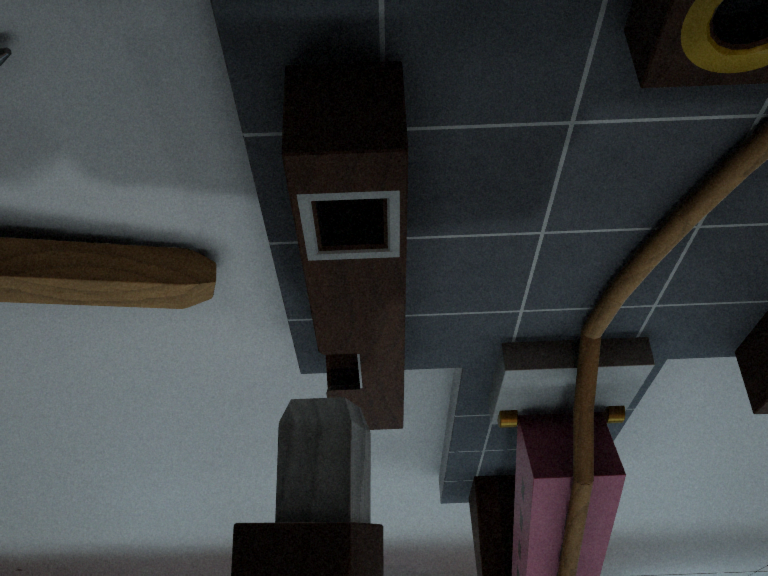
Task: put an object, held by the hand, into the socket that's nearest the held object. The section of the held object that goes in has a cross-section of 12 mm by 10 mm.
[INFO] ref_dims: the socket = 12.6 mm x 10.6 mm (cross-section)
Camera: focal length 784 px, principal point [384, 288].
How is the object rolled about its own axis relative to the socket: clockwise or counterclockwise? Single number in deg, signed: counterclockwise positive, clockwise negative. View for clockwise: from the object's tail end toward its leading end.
11
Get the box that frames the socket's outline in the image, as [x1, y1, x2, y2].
[312, 200, 386, 252]
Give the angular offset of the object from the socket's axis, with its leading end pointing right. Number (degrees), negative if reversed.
1
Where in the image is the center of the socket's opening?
[351, 227]
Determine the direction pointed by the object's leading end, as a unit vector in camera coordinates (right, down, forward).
[0.00, -0.95, 0.30]
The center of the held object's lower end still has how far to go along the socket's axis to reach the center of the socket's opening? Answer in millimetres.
30.6 mm
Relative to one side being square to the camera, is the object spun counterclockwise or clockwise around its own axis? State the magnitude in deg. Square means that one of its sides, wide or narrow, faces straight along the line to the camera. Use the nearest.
counterclockwise, 16°
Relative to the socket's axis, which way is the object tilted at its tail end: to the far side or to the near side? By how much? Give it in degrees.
far side, 14°
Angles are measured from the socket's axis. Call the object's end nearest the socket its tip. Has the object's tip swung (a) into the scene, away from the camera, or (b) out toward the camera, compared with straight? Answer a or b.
b
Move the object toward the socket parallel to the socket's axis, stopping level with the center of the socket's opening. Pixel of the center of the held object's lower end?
[327, 226]
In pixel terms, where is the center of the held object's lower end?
[326, 403]
